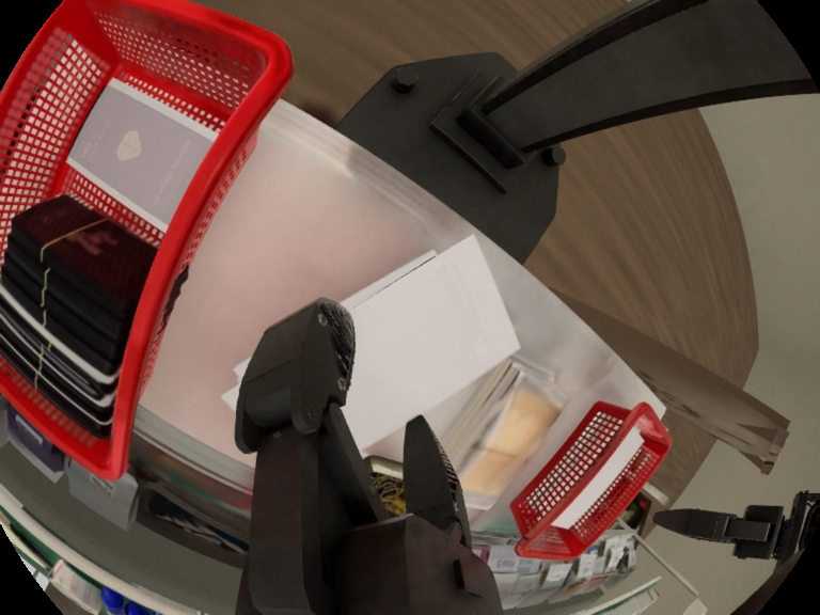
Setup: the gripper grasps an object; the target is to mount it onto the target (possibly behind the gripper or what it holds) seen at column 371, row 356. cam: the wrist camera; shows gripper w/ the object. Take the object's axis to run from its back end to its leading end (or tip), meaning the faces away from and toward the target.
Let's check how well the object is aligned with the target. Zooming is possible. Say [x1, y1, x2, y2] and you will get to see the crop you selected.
[230, 135, 710, 615]
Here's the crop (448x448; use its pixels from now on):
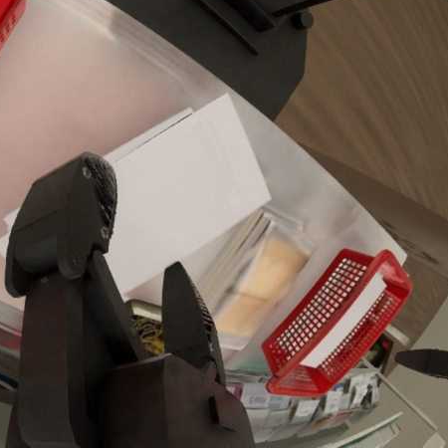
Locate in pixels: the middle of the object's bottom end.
[140, 223]
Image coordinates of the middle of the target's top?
[132, 207]
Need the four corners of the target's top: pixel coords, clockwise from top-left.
[21, 224], [195, 110], [236, 187], [79, 289]
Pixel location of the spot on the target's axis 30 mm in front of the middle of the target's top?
[138, 223]
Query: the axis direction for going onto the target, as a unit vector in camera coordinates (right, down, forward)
[-0.25, -0.22, 0.94]
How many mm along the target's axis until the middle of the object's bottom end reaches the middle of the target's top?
41.0 mm
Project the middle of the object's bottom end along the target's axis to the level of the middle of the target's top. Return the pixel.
[131, 201]
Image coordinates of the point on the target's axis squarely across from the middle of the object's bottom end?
[141, 230]
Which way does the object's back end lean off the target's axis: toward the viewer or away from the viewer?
away
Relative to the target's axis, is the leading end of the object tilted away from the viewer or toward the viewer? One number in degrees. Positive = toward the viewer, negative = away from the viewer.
+7
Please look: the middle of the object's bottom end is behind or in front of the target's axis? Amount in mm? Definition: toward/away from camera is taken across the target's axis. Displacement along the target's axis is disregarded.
4.9 mm in front
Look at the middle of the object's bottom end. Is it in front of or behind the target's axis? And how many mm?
4.9 mm in front
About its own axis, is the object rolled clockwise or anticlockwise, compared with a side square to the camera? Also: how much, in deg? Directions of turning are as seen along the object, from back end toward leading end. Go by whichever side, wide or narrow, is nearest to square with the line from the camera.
13 degrees anticlockwise
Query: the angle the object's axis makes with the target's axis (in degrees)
7
